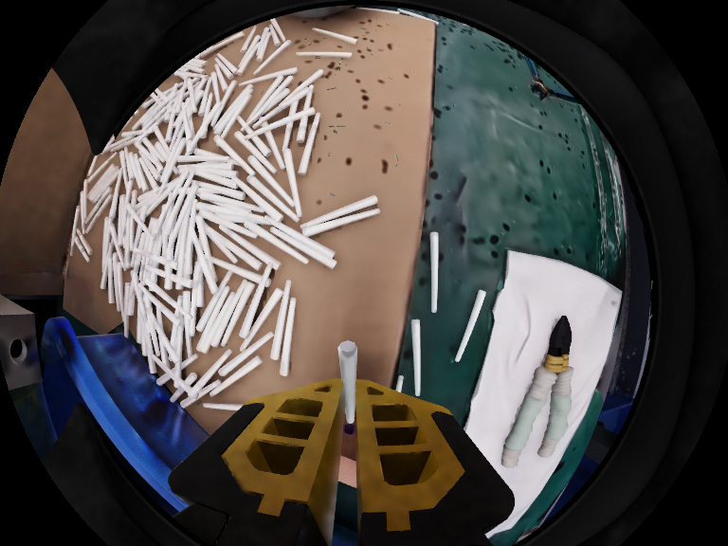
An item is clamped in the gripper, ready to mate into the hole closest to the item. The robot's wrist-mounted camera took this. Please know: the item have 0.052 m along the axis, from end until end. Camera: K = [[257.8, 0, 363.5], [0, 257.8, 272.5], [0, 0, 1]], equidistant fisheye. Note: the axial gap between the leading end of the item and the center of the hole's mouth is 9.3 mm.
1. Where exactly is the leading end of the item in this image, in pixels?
[350, 421]

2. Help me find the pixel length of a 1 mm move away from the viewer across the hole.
1.8

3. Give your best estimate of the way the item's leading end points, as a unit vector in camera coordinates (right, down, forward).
[-0.02, 0.85, 0.52]

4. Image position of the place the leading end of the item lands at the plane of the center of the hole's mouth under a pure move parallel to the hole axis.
[349, 429]

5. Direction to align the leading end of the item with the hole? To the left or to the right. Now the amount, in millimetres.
0.4 mm right

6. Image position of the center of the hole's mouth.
[349, 428]

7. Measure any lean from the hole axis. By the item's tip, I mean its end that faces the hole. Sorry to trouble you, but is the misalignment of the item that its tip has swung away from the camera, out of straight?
Yes
